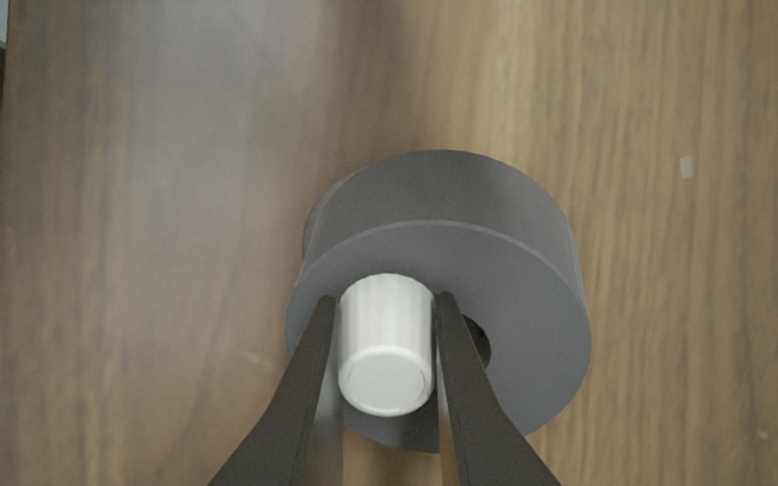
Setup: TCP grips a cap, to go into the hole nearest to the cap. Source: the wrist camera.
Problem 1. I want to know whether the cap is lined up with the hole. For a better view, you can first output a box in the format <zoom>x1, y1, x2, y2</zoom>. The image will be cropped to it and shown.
<zoom>170, 60, 530, 420</zoom>
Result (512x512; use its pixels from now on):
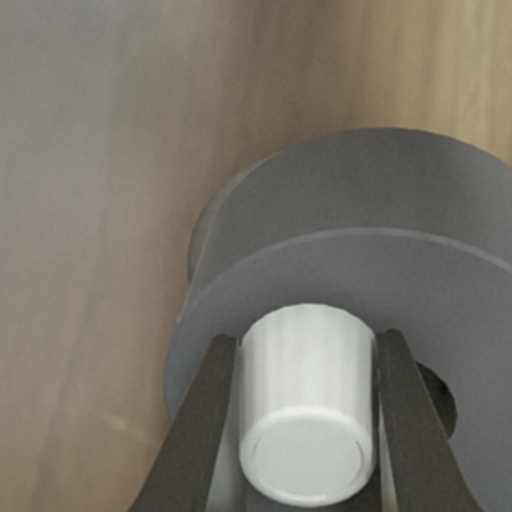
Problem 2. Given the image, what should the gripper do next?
Swing the cap's tail end 5 deg left, pivoting on its leading end. Move the cap 8.8 mm right and 9.1 mm away from the camera. Then push it straight in.
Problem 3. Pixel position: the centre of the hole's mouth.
(376, 414)
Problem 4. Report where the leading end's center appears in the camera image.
(310, 359)
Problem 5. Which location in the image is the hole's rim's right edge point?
(456, 424)
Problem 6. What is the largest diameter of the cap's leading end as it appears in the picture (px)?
145
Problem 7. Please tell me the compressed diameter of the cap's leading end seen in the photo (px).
111
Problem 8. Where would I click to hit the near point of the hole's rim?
(385, 352)
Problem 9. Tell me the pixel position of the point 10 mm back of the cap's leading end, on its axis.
(308, 416)
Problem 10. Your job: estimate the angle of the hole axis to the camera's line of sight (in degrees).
42
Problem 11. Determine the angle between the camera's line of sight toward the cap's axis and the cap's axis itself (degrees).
39
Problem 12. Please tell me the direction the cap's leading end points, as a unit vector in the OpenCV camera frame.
[0.01, -0.56, 0.83]
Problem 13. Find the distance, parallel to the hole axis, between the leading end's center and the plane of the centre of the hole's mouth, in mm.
2.0 mm
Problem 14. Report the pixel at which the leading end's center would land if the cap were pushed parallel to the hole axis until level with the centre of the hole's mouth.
(312, 348)
